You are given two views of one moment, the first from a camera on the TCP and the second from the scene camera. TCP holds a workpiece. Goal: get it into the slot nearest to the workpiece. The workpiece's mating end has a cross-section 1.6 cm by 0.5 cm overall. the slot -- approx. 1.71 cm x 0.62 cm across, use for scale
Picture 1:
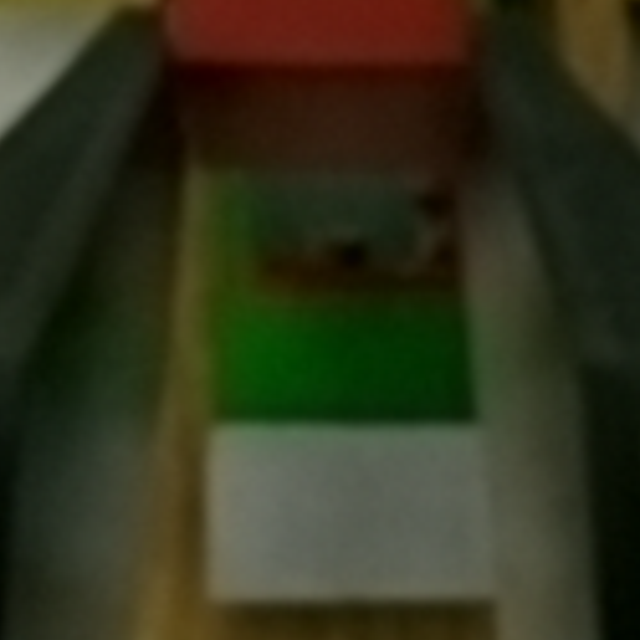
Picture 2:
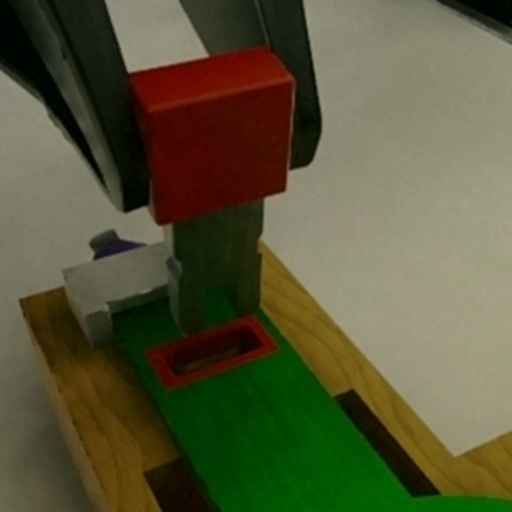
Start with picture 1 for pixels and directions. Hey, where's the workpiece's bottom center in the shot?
(337, 251)
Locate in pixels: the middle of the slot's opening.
(360, 237)
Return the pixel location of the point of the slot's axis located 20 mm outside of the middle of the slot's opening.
(354, 196)
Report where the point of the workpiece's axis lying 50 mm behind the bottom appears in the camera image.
(323, 15)
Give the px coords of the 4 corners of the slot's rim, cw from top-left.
(271, 205), (449, 201), (451, 269), (271, 272)
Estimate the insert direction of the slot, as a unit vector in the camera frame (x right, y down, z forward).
[0.05, 0.35, 0.93]
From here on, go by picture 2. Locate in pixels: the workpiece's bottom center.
(216, 321)
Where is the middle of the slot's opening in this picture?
(212, 350)
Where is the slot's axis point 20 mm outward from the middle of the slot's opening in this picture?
(203, 265)
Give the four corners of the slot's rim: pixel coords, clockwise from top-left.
(162, 355), (246, 326), (261, 345), (175, 376)
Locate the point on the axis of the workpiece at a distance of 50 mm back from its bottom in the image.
(210, 88)
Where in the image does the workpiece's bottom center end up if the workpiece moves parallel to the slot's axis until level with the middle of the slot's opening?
(217, 340)
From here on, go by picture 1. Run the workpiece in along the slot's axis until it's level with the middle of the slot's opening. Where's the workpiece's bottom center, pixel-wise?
(339, 259)
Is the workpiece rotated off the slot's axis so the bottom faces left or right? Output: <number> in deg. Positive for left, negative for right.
1
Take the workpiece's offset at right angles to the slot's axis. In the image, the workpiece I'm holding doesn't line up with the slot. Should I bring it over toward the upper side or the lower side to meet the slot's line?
upper
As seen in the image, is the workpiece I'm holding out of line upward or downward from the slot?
downward
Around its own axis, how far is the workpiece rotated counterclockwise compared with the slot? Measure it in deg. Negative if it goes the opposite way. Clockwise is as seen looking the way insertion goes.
-2
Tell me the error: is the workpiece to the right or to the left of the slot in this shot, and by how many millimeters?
To the left, 2.1 millimeters
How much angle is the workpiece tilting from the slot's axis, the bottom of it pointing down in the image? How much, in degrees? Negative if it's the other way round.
10
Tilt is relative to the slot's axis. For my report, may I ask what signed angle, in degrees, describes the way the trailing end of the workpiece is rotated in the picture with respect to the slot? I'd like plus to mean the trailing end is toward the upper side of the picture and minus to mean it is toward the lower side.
+10°
